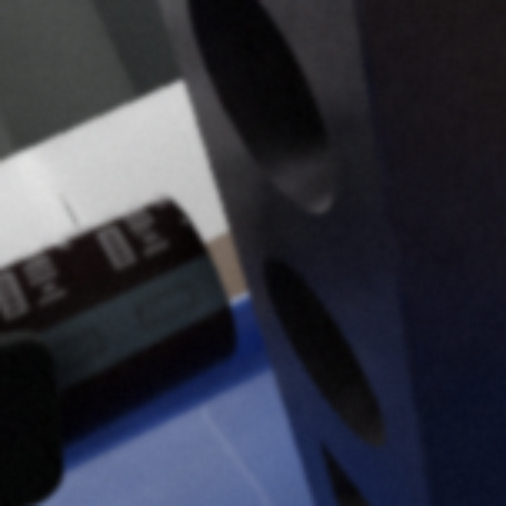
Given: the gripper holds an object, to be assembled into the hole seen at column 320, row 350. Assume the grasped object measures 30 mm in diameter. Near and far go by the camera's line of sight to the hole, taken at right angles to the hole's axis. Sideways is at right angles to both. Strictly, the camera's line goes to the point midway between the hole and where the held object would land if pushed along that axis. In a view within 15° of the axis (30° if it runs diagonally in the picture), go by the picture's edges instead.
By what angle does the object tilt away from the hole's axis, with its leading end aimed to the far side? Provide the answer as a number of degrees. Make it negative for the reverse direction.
+3
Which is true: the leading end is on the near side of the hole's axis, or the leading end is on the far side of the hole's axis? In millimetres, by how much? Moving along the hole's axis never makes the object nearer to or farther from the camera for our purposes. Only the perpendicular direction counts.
Hard to tell from this view: probably between 1.0 mm to the far side and 11.0 mm to the far side. A closer look or another angle would help.
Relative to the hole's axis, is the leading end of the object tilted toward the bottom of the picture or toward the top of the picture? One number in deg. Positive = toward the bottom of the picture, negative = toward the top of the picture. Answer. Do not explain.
+4
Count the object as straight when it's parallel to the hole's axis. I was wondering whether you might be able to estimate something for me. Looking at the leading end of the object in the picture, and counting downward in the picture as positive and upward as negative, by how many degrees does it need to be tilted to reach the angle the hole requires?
-4°
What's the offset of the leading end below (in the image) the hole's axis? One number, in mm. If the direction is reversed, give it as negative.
-21.2
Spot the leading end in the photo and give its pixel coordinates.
(199, 273)
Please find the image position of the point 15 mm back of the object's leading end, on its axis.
(111, 316)
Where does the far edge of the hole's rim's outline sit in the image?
(298, 357)
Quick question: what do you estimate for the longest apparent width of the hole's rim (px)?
221
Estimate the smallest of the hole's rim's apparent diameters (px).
50
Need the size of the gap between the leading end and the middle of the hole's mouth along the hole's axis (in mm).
9.7
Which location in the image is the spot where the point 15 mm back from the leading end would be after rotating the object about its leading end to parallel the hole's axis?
(114, 323)
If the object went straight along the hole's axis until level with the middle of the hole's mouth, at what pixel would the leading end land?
(249, 244)
